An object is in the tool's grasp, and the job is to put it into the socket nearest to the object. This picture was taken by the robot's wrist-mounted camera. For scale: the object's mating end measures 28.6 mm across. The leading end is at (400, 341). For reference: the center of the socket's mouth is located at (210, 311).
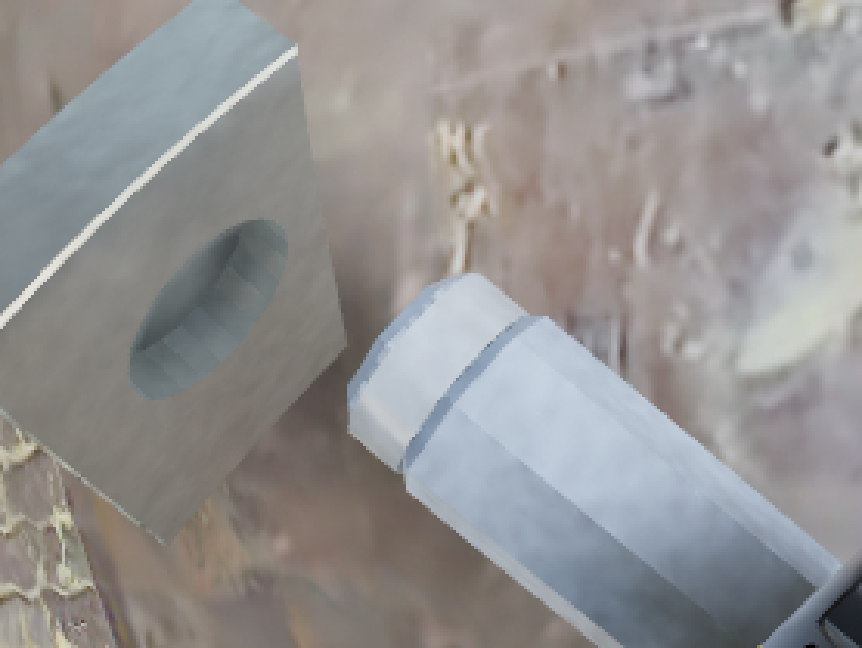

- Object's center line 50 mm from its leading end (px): (672, 566)
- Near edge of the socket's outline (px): (168, 281)
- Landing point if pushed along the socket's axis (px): (272, 232)

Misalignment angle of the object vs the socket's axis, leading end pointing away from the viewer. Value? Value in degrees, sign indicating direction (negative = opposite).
-4.0
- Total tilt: 4.0°
